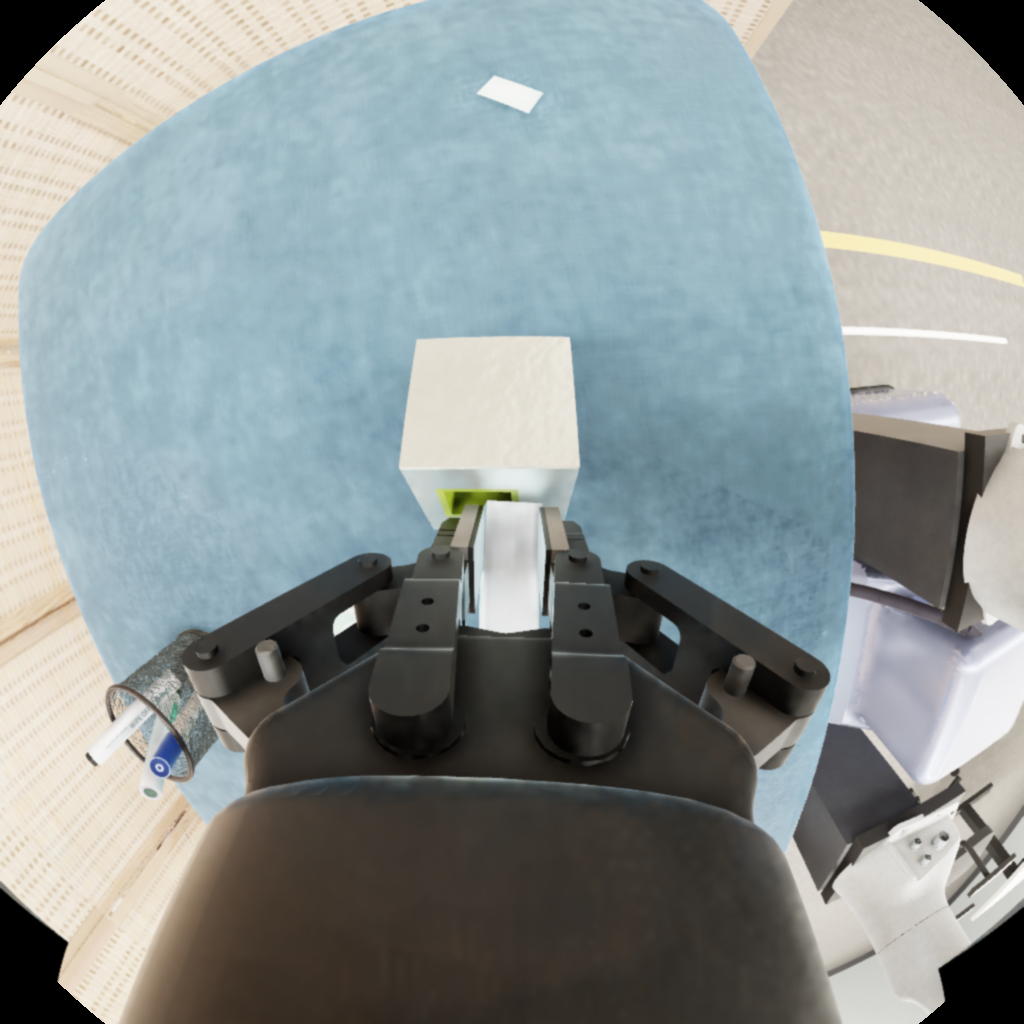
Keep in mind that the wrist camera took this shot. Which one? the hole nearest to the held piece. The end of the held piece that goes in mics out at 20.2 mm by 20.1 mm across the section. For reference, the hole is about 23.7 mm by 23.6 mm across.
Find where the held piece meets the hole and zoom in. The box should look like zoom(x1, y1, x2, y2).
zoom(350, 440, 600, 690)
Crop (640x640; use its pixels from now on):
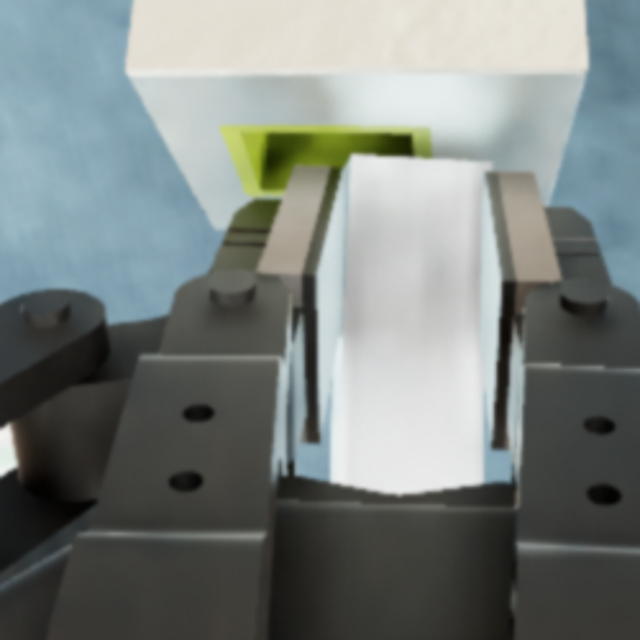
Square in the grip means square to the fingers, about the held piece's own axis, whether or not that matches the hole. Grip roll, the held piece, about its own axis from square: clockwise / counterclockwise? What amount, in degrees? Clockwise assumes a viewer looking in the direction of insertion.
Clockwise, 8.7°
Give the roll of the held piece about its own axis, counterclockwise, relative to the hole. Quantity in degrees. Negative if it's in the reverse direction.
-9.4
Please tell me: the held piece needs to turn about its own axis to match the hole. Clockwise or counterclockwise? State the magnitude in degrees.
Counterclockwise, 9.4°
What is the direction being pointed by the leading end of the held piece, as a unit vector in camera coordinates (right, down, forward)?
[0.00, -0.94, 0.35]
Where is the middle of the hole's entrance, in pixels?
(332, 163)
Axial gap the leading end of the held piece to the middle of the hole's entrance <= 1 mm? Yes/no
Yes
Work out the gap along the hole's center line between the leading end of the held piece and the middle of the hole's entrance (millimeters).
0.7 mm
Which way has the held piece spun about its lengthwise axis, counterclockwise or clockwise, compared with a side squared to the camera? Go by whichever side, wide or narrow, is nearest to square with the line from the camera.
Clockwise
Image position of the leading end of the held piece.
(411, 173)
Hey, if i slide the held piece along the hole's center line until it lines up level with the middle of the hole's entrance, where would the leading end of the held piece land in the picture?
(411, 168)
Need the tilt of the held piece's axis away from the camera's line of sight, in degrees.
68.8°
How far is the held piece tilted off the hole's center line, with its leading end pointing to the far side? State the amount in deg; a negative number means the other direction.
0.6
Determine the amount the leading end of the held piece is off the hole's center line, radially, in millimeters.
11.6 mm
